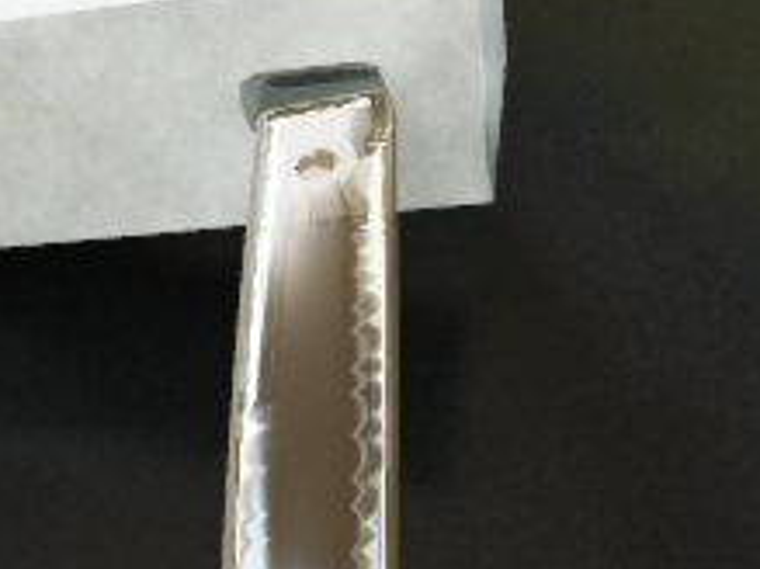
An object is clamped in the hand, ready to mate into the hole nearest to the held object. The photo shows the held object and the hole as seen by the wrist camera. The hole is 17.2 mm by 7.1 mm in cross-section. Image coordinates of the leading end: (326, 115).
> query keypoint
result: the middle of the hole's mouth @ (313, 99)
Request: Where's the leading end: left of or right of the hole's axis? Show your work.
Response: Leading end at (326, 115), hole at (313, 99)
Gap along the axis ≈ 1.9 mm
Pushed straight in, it lands at (328, 106)
Its miss has a component of 16.4 px right
Scale that way ≈ 8.91 px/mm
Offset = 16.4 / 8.91 = 1.8 mm
=> right

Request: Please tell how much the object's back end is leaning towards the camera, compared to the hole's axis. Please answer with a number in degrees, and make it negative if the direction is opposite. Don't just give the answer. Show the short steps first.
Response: If it were straight, the object would be seen about 29° from end-on
It's seen about 32° from end-on
Its back end leans 32 - 29 = 3° away from the camera, so its leading end points towards the camera
=> -3

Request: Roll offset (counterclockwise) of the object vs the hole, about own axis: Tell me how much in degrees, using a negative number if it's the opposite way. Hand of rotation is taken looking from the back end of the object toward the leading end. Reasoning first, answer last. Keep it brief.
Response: Across its leading end, its midline runs from (260, 128) to (393, 101)
Matched to the hole, that would run from (260, 126) to (393, 104)
So it's rolled about 2° counterclockwise
=> 2

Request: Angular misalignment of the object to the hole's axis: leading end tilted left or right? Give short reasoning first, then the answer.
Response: Leading end at (326, 115)
50 mm back along its center line: (316, 439)
If it were straight, that would be at (257, 408)
The difference has a component of 66.2 px right
At about 10.93 px/mm, that's 66.2 / 10.93 = 6.1 mm
Its back end leans asin(6.1 / 50) = 7° that way, so its leading end points left
=> left
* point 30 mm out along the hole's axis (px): (274, 256)
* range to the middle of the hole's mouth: 15.6 cm
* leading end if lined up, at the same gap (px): (311, 108)
